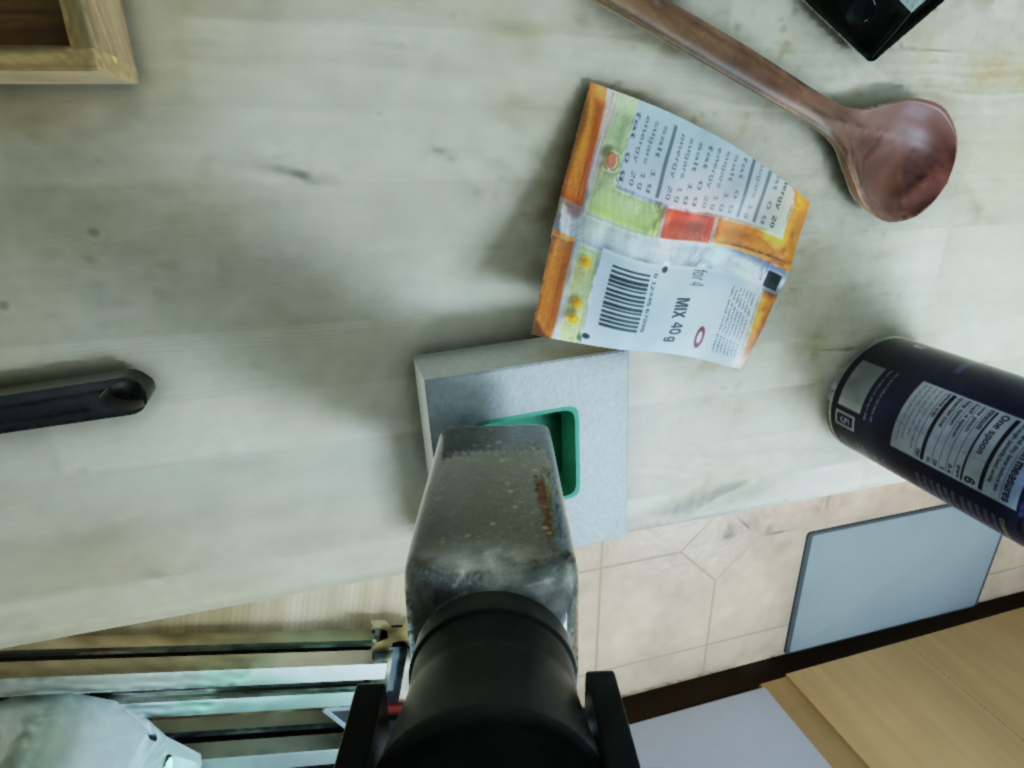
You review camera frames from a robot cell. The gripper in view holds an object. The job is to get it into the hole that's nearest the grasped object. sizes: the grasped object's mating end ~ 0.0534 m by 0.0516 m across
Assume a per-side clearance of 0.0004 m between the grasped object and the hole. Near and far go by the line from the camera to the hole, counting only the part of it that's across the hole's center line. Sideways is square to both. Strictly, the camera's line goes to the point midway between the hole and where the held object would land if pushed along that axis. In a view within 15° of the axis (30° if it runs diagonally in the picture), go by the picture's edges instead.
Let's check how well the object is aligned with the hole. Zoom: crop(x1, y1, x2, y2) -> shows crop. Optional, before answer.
crop(310, 158, 920, 768)
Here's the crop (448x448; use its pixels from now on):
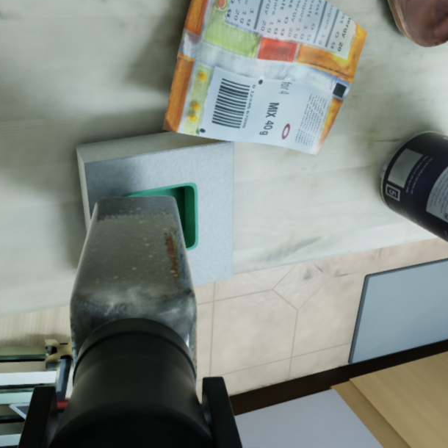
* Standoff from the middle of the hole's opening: 20.9 mm
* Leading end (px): (137, 231)
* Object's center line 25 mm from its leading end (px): (136, 248)
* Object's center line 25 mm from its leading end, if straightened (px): (147, 250)
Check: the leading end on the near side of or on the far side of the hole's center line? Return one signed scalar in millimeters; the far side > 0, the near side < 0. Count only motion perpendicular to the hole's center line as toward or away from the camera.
-17.6
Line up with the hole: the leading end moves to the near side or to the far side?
Far side
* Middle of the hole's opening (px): (160, 223)
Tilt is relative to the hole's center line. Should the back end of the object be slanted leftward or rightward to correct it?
It should be slanted rightward.
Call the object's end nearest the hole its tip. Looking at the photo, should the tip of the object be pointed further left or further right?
It should be pointed further left.
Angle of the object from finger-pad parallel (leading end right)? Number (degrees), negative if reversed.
+1.0
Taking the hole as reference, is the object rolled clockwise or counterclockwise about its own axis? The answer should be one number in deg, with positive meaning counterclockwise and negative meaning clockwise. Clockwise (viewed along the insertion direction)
-2.3
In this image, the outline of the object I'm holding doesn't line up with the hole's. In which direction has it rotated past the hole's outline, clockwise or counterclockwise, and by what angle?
Clockwise, 2.3°.
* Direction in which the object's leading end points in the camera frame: [-0.01, -0.29, 0.96]
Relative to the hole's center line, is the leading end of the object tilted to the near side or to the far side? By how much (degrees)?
11.0° to the far side
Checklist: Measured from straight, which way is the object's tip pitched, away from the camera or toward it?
The tip is pitched 11.0° away from the camera.
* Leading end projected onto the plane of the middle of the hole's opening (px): (129, 217)
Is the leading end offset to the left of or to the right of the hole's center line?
Left
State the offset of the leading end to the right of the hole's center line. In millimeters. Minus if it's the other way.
-16.6
